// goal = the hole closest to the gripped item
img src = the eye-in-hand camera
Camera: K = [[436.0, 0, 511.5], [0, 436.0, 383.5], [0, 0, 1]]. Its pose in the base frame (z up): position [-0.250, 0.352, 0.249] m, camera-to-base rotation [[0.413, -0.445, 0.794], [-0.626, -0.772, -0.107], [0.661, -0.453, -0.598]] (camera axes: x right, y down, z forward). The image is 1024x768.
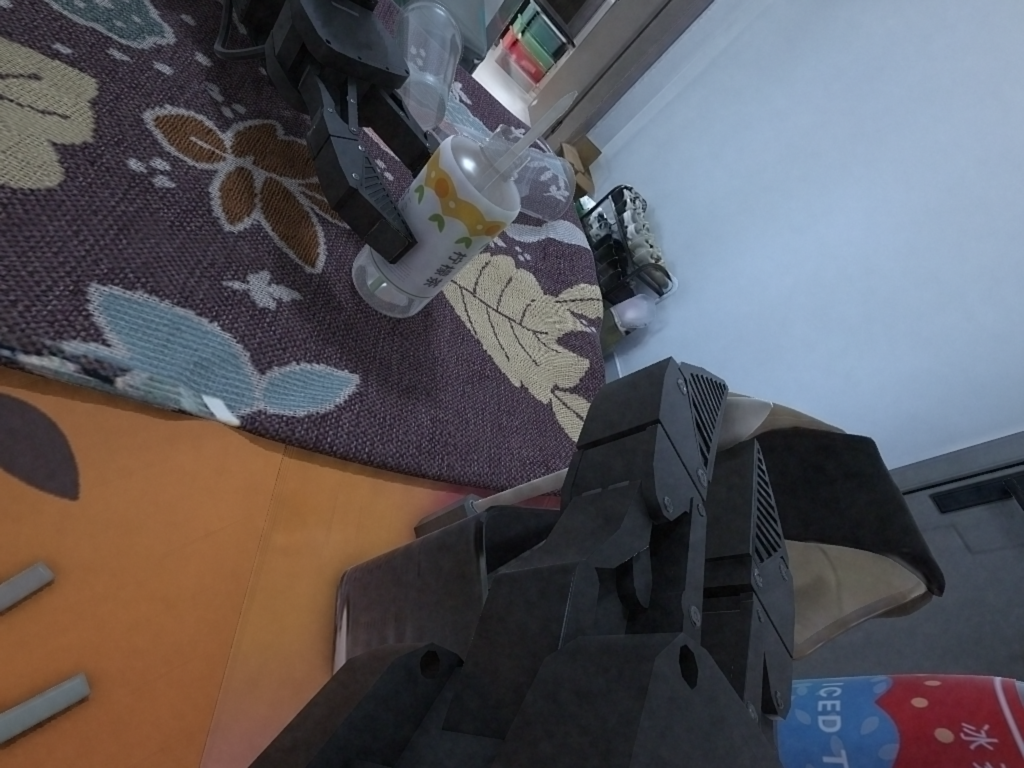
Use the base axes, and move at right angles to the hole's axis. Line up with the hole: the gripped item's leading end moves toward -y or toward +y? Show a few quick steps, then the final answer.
Move toward the bottom of the picture ≈ -0.1 mm, along [-0.40, -0.92, 0.00]
Move away from the viewer ≈ 5.2 mm, along [0.92, -0.40, 0.00]
y: -0.1 × -0.92 + 5.2 × -0.4 = -2.0 mm
Answer: -y
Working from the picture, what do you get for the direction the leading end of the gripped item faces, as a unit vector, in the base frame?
[-0.04, 0.09, -1.00]
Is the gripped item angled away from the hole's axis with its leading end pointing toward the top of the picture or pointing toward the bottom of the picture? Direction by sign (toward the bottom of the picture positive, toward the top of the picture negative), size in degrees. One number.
-4
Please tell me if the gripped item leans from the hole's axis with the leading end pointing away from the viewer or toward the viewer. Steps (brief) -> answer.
If it were straight, the gripped item would be seen about 42° from end-on
It's seen about 46° from end-on
Its back end leans 46 - 42 = 4° away from the viewer, so its leading end points toward the viewer
Answer: Toward
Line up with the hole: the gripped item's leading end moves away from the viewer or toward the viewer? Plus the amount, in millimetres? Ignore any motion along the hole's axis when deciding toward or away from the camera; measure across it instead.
Away, 5.2 mm
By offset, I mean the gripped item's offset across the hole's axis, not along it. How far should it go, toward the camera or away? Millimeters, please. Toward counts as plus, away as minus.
-5.2 mm
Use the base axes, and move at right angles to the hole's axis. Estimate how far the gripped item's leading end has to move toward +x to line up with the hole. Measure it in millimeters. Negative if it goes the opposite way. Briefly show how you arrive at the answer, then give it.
Move toward the bottom of the picture ≈ -0.1 mm, along [-0.40, -0.92, 0.00]
Move away from the viewer ≈ 5.2 mm, along [0.92, -0.40, 0.00]
x: -0.1 × -0.4 + 5.2 × 0.92 = 4.8 mm
Answer: 4.8
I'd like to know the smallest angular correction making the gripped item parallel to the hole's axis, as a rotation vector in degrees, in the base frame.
[-5, -2, 0]
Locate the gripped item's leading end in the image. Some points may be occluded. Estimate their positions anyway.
[476, 508]
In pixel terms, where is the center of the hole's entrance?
[476, 508]
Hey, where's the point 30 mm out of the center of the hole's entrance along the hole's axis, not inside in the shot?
[511, 493]
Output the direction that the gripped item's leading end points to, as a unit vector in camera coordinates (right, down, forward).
[-0.73, 0.40, 0.55]
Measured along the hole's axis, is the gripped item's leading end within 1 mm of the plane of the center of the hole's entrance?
No
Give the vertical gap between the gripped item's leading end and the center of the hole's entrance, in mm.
6.0 mm
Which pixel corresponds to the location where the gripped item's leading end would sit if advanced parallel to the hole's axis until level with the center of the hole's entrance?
[470, 511]
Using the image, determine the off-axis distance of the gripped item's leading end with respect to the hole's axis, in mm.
5.2 mm
